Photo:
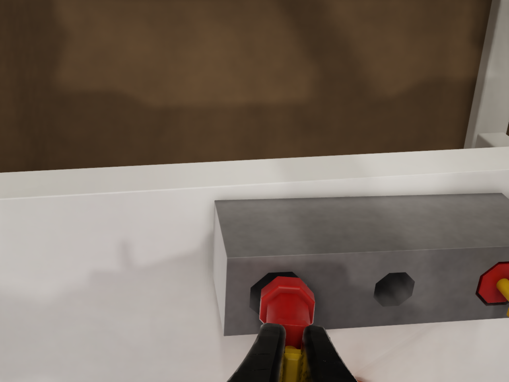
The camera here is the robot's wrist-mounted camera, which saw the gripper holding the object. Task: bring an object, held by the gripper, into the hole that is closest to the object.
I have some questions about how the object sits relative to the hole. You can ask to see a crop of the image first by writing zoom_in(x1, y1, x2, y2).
zoom_in(190, 182, 390, 382)
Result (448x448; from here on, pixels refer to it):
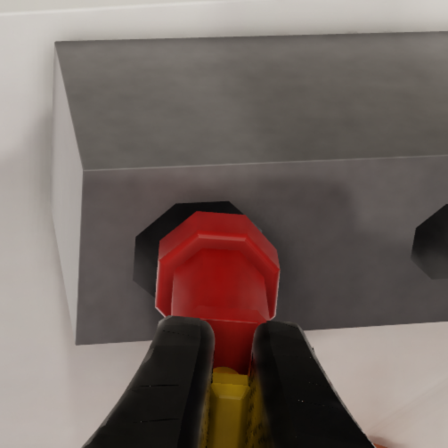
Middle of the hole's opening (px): (197, 255)
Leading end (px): (215, 265)
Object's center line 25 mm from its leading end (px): (219, 334)
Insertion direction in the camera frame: [-0.16, -0.46, 0.87]
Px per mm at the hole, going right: 6.0
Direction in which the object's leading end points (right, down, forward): [0.03, -0.22, 0.97]
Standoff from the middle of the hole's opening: 6 mm
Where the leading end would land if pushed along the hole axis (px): (208, 243)
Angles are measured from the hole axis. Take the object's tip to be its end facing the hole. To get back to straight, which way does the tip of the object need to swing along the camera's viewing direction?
Toward the camera
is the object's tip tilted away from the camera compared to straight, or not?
yes
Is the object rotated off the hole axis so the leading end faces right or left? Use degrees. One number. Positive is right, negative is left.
6
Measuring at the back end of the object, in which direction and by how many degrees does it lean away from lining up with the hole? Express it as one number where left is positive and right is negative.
+6°
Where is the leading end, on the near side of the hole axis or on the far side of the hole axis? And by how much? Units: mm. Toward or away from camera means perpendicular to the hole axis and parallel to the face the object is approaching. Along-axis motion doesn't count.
2 mm to the near side
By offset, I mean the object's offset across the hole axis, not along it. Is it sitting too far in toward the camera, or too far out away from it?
Too far in toward the camera
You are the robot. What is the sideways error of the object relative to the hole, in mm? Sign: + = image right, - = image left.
+2 mm
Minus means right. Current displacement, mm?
-2 mm
